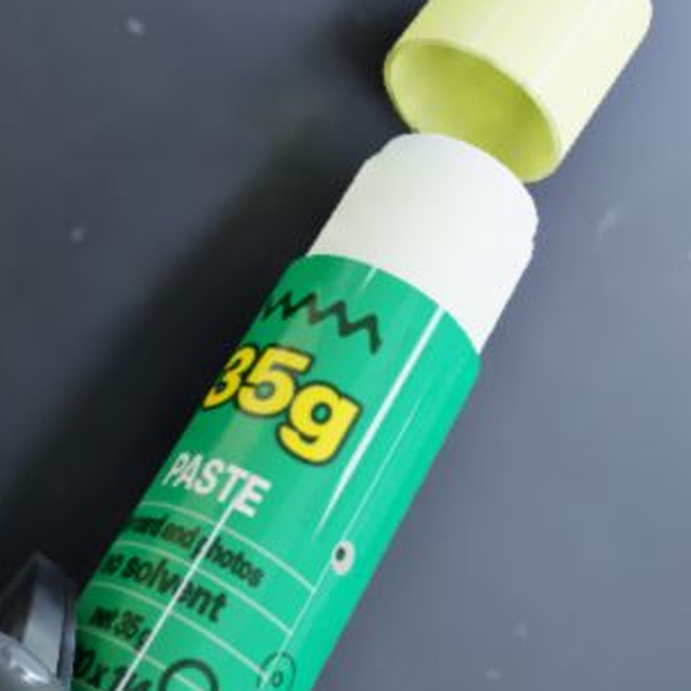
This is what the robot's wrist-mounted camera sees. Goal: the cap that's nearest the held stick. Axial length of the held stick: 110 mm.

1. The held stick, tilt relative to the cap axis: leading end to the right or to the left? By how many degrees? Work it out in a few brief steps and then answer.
Leading end at [458, 190]
50 mm back along its center line: [293, 473]
If it were straight, that would be at [265, 462]
The difference has a component of 28.2 px to the right
At about 7.75 px/mm, that's 28.2 / 7.75 = 3.6 mm
Its rear end leans asin(3.6 / 50) = 4° that way, so its leading end points to the left
Answer: 4 degrees left
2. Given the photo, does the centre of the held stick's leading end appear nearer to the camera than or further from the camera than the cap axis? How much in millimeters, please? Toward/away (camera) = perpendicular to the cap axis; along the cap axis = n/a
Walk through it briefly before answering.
Leading end at [458, 190], cap at [469, 113]
Gap along the axis ≈ 12.8 mm
Pushed straight in, it lands at [502, 128]
Its miss has a component of 6.0 px nearer to the camera
Scale that way ≈ 3.62 px/mm
Offset = 6.0 / 3.62 = 1.7 mm
Answer: 1.7 mm nearer
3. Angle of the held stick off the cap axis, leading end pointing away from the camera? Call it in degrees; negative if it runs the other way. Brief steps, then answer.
If it were straight, the held stick would be seen about 61° from end-on
It's seen about 58° from end-on
Its rear end leans 61 - 58 = 3° nearer to the camera, so its leading end points further from the camera
Answer: 3
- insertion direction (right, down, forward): [0.57, -0.72, 0.38]
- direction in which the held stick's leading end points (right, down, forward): [0.51, -0.74, 0.44]
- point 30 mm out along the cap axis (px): [363, 260]
